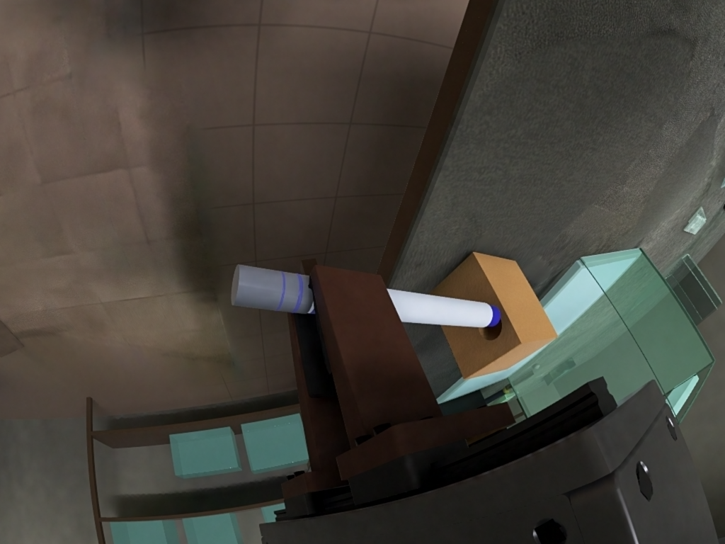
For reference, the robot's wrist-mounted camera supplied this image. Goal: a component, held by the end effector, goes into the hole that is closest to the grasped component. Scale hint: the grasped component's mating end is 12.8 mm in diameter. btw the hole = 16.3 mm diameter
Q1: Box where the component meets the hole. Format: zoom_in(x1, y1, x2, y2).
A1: zoom_in(420, 250, 550, 380)
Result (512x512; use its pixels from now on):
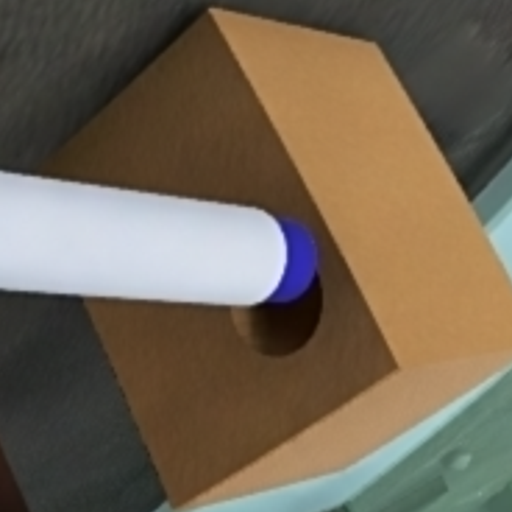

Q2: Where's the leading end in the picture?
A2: (285, 260)

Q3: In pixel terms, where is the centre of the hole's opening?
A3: (275, 299)

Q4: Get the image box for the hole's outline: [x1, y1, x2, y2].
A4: [230, 242, 322, 357]

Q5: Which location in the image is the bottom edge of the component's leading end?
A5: (285, 302)

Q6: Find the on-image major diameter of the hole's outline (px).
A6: 115

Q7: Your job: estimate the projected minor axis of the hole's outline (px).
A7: 92

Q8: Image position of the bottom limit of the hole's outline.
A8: (276, 357)

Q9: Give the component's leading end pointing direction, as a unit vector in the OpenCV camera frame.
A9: [0.86, 0.15, 0.50]

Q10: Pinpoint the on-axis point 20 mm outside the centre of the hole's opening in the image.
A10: (192, 305)

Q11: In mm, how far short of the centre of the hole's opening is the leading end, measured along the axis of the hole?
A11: 7.8 mm

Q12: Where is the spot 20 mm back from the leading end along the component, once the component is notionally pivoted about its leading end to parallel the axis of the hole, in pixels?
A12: (199, 263)

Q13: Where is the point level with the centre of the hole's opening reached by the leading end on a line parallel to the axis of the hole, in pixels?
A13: (315, 259)

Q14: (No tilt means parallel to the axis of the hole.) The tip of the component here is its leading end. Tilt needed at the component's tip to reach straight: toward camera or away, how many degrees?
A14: Away, 4°

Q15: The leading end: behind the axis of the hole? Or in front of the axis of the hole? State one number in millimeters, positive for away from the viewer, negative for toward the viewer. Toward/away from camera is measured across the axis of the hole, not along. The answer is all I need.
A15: -7.1

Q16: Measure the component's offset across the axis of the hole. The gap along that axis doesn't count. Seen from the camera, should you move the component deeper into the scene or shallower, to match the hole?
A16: Deeper

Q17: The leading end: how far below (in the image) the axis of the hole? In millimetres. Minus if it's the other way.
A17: -5.3

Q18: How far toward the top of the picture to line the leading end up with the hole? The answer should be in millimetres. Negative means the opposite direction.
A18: -5.3

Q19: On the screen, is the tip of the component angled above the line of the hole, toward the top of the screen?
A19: No
